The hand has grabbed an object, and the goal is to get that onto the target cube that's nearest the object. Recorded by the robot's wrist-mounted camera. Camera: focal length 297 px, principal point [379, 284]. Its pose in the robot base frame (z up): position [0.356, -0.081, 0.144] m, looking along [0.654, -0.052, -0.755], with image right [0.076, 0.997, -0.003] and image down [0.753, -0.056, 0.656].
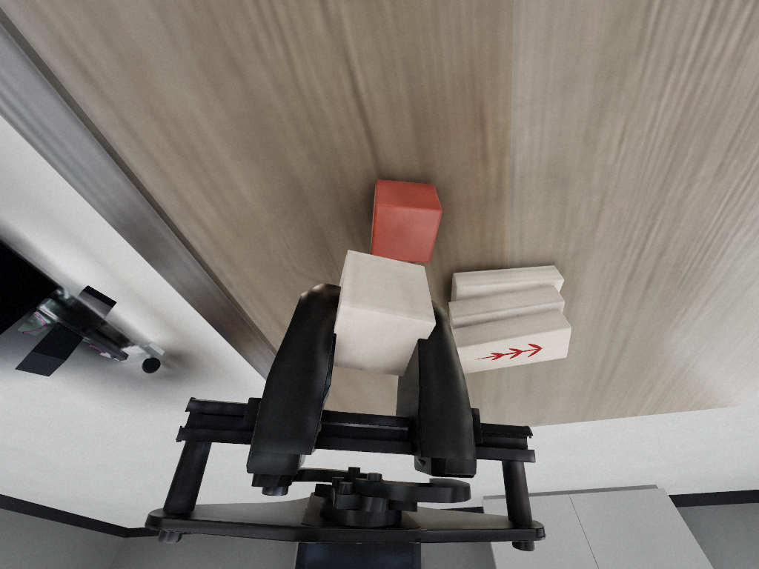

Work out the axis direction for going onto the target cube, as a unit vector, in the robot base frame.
[0.00, 0.00, -1.00]
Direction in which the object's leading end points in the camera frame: [-0.01, -0.64, 0.77]
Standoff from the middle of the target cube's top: 30.0 mm
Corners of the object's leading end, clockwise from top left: [347, 249], [424, 265], [400, 318], [334, 306]
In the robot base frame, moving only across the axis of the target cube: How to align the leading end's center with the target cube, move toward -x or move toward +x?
-x
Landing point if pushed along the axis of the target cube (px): [377, 244]
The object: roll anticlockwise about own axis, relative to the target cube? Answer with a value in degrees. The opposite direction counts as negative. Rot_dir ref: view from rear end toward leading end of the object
-10
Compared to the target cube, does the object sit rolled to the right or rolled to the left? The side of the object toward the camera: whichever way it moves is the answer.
Right
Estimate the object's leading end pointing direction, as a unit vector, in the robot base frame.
[0.02, -0.01, -1.00]
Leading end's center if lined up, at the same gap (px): [409, 278]
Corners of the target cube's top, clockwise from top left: [374, 204], [443, 210], [429, 263], [370, 259]
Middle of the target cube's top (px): [404, 236]
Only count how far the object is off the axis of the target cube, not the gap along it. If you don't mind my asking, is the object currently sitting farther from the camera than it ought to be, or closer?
farther
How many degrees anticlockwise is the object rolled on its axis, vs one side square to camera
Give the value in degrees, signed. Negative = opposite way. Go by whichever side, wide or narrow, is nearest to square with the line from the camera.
-15
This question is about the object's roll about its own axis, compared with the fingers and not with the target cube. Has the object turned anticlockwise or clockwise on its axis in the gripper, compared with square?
Clockwise
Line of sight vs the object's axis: 40 deg
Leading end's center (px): [376, 287]
